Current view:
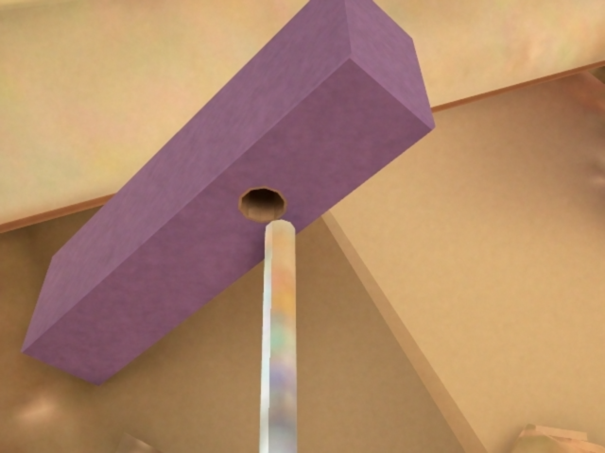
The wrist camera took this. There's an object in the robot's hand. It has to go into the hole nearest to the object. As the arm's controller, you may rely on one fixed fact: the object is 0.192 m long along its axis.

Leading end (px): (280, 225)
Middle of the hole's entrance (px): (262, 205)
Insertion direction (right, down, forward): [-0.02, -0.69, 0.72]
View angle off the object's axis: 42°
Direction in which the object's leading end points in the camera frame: [-0.02, -0.67, 0.74]
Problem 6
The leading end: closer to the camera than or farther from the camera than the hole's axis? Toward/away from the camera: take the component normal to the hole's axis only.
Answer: Farther
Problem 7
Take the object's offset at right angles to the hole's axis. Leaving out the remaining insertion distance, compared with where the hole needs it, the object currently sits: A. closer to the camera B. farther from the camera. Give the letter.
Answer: B
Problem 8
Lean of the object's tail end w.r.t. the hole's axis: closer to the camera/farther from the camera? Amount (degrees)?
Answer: 2° closer
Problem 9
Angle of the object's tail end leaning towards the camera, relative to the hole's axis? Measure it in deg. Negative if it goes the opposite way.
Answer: 2
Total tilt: 2°
